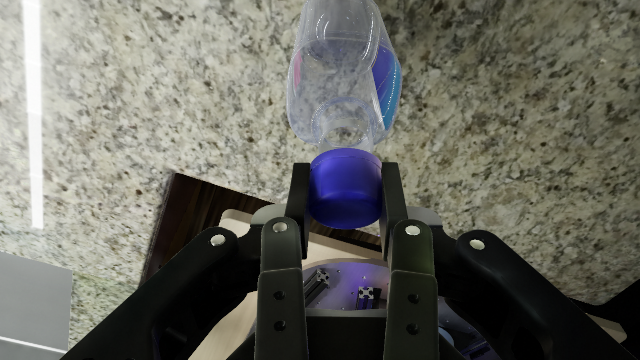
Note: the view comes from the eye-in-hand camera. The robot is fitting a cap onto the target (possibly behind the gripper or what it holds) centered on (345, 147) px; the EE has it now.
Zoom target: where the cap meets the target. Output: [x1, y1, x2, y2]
[260, 70, 410, 220]
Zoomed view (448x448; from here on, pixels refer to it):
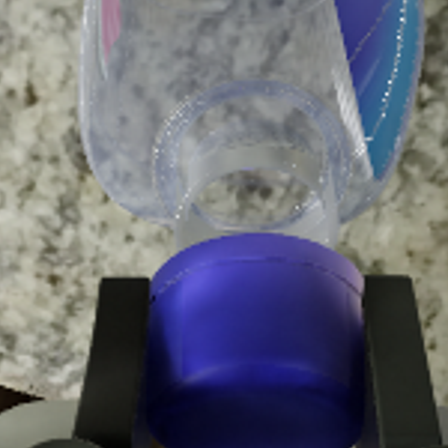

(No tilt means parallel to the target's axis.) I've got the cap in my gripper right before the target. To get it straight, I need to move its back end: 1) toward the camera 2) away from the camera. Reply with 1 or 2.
1

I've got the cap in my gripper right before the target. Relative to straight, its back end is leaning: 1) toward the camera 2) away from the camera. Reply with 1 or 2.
2

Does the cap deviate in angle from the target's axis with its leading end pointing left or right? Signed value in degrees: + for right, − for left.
2

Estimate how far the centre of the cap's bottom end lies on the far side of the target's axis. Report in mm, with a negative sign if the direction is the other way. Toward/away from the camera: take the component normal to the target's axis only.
0.1

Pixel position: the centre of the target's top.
(256, 231)

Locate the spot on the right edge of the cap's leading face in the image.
(367, 296)

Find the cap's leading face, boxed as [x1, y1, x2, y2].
[147, 231, 367, 355]

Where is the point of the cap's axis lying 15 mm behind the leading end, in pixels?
(257, 390)

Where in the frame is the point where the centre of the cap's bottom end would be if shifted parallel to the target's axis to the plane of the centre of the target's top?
(254, 232)

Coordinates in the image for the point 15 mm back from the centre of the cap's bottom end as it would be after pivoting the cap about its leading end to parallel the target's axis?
(259, 364)

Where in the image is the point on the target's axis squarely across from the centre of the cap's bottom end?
(259, 297)
